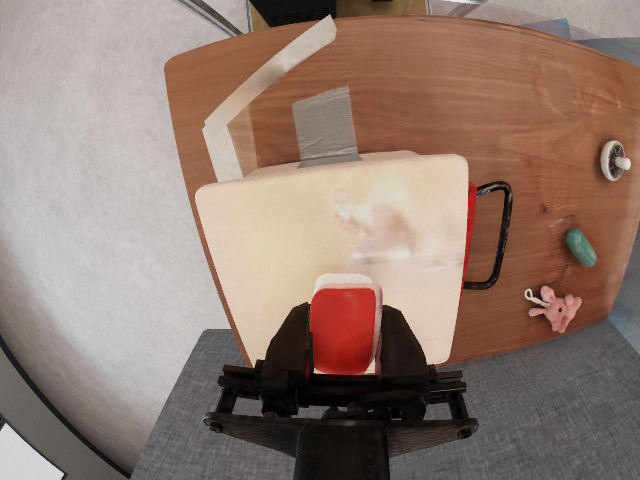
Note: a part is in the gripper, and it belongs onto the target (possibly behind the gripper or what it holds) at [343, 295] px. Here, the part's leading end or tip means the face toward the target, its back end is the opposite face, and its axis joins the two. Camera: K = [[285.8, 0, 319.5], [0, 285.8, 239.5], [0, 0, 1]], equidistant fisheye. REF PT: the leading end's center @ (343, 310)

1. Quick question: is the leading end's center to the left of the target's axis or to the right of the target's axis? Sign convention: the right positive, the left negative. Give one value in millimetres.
-0.3
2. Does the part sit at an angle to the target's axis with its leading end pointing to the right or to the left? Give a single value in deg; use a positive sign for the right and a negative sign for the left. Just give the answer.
+1.6
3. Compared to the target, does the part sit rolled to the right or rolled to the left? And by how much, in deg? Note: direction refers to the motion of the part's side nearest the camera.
7.3° right
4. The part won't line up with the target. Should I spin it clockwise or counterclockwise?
Spin it 7.3° counterclockwise.
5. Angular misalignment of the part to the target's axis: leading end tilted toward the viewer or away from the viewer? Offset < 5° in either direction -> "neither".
neither
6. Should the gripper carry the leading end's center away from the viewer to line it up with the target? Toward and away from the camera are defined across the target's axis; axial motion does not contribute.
yes
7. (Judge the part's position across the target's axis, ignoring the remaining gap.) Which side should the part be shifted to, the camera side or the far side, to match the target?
The far side, 9.1 mm.
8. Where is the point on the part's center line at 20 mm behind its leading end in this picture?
(342, 337)
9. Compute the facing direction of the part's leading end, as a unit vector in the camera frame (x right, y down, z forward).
[0.08, -0.43, 0.90]
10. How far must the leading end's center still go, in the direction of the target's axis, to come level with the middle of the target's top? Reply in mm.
26.7 mm
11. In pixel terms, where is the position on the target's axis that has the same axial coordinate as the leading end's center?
(343, 323)
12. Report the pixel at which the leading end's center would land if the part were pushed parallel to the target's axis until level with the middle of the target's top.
(342, 282)
